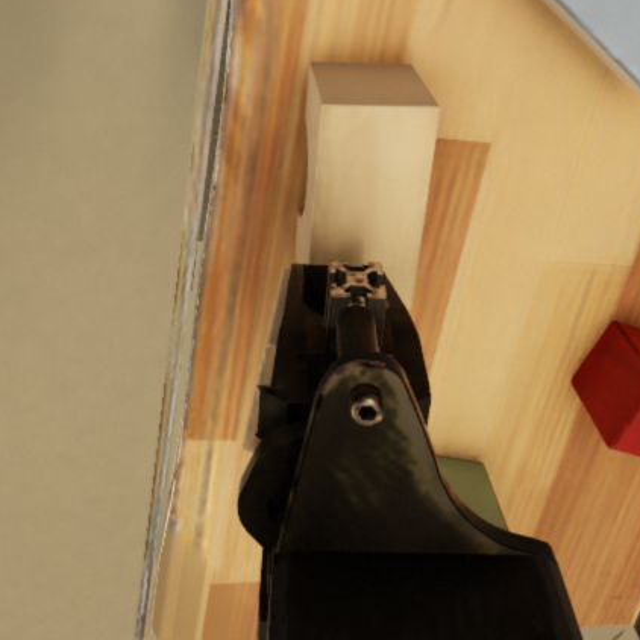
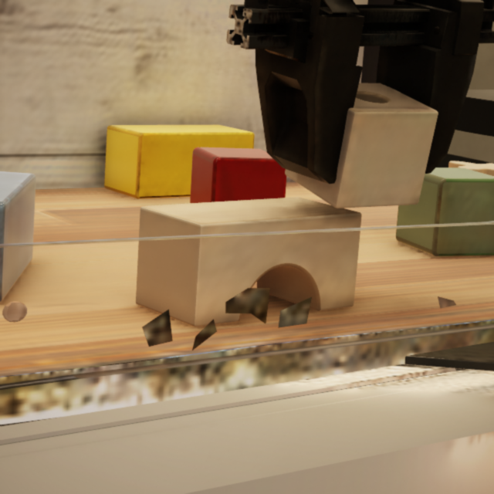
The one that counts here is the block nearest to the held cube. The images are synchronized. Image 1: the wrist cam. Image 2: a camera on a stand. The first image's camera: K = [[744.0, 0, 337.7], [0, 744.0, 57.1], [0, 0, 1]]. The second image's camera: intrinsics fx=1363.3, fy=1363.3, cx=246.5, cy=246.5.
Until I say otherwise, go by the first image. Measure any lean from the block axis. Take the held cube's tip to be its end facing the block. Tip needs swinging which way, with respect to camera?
Toward the camera.
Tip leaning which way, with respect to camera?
Away from the camera.
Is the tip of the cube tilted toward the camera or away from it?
away
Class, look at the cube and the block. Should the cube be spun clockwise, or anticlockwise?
anticlockwise
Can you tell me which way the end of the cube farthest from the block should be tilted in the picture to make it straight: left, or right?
Right
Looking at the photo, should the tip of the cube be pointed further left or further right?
It should be pointed further left.
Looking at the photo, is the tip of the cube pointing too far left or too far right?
It's pointing too far right.
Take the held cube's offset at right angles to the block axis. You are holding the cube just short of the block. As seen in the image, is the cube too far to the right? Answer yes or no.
No
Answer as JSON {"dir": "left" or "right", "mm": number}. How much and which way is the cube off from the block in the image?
{"dir": "left", "mm": 17.5}
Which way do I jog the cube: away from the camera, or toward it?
toward
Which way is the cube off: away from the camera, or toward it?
away
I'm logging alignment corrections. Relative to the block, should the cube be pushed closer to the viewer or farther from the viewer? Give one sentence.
It should be pushed closer to the viewer.
